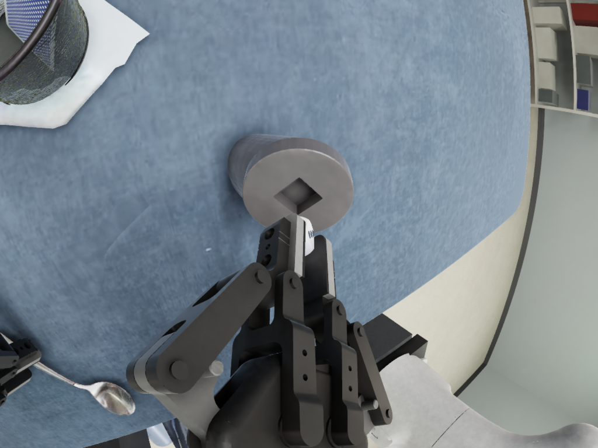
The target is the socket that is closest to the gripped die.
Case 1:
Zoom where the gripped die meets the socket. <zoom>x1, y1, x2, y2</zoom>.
<zoom>240, 160, 340, 260</zoom>
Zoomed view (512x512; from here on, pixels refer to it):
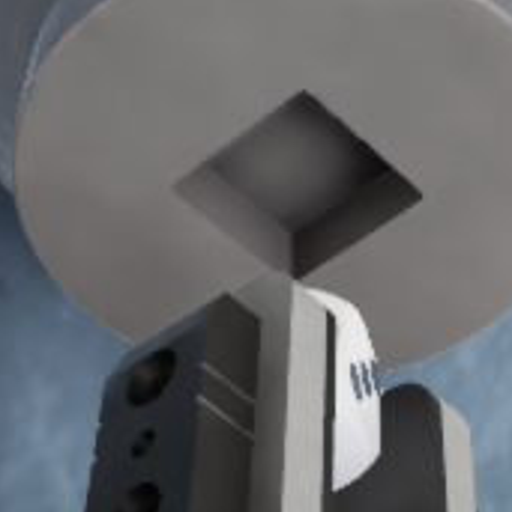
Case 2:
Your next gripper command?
Turn the gripped die 25 deg counterclockwise, as seen from its back end. Then push it straight in.
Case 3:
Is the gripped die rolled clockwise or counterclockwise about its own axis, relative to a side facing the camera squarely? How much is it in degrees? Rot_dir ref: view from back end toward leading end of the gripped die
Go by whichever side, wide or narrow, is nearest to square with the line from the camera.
Counterclockwise, 19 deg
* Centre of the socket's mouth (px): (297, 191)
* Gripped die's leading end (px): (293, 338)
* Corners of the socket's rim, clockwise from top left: (167, 187), (303, 88), (426, 196), (291, 285)
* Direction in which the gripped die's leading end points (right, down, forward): [0.01, -0.72, 0.70]
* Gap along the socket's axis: 25.3 mm
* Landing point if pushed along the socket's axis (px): (293, 191)
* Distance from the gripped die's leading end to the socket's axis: 0.5 mm
